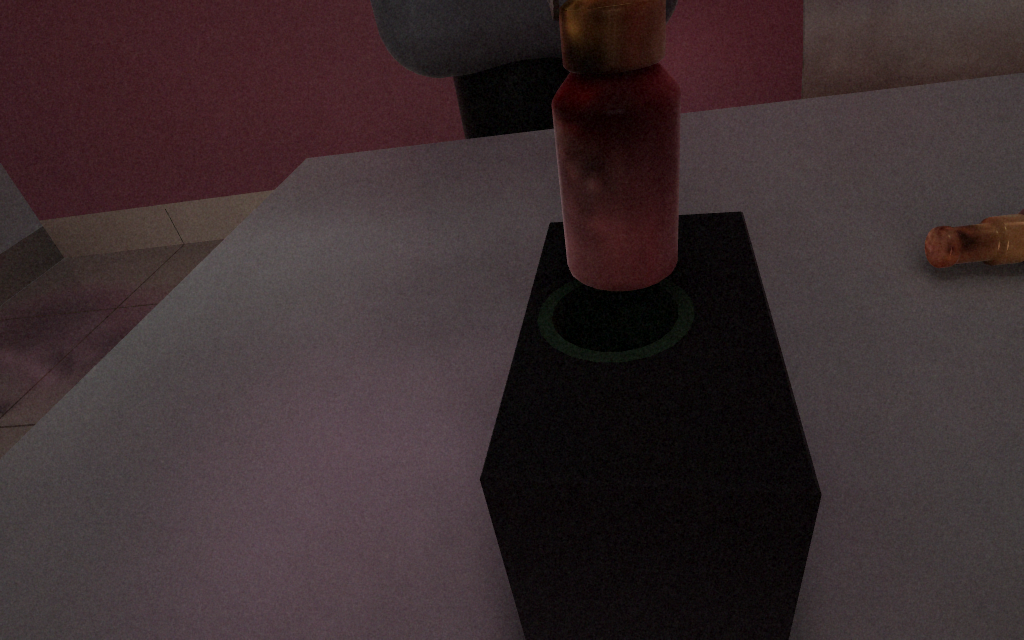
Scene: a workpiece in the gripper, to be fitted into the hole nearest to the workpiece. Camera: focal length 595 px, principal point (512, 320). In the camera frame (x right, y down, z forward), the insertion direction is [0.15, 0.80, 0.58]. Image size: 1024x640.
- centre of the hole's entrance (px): (614, 312)
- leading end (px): (622, 269)
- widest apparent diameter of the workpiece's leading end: 107 px
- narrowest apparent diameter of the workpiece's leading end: 52 px
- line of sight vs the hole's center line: 54 degrees
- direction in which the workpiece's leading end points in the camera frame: [0.14, 0.82, 0.55]
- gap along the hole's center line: 6.2 mm
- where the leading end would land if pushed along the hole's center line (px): (623, 297)
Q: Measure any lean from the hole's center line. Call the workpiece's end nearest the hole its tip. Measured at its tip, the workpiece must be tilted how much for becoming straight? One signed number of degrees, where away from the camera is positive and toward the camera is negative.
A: +2°
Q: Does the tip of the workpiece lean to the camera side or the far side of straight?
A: It leans to the camera side, by 2°.
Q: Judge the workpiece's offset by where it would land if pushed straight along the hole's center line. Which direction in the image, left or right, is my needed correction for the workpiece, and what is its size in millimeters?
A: Left, 1.9 mm
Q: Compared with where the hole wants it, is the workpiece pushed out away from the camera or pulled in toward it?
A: Pushed out
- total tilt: 2 degrees
